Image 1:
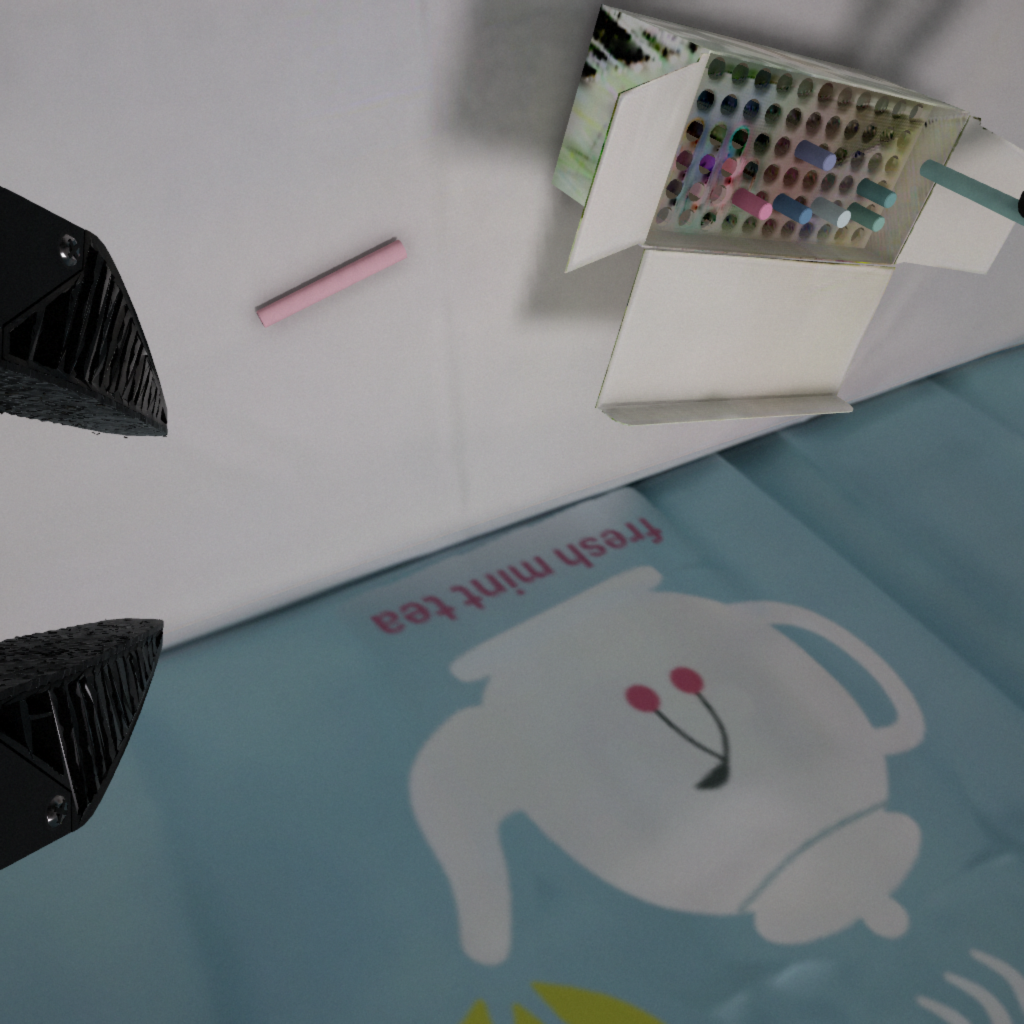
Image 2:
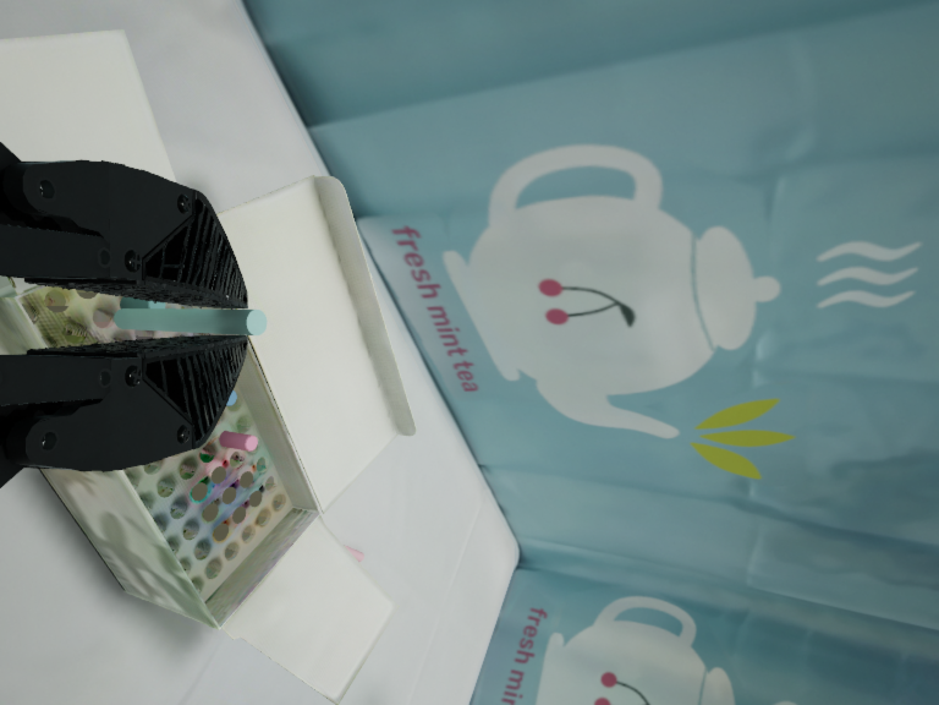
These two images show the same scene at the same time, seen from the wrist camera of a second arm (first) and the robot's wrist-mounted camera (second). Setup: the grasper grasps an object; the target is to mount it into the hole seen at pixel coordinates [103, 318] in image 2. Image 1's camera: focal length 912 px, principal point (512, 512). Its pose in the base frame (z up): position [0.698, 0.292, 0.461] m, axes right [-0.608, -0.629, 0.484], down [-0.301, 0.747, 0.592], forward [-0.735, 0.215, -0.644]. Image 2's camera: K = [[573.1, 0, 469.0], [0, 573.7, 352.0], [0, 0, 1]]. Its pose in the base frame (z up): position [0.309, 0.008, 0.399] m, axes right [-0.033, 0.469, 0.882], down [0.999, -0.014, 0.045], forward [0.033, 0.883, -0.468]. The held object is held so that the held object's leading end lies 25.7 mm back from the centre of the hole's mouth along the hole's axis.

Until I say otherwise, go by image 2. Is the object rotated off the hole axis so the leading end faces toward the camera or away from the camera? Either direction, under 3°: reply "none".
none
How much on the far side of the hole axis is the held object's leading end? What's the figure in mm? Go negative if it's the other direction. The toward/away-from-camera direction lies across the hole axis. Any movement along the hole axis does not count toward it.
-7.3
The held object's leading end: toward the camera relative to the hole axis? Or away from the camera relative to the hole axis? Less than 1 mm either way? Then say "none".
Toward
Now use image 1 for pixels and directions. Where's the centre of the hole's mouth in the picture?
(874, 161)
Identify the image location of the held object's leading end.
(925, 167)
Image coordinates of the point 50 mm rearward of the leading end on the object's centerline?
(1012, 208)
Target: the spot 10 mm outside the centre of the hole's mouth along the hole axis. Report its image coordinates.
(890, 168)
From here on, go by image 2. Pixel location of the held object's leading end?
(123, 318)
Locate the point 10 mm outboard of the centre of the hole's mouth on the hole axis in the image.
(118, 318)
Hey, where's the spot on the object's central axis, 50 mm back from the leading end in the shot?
(213, 321)
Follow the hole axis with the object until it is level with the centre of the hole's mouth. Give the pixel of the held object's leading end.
(85, 317)
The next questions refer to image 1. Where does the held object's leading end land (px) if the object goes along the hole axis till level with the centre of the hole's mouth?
(885, 149)
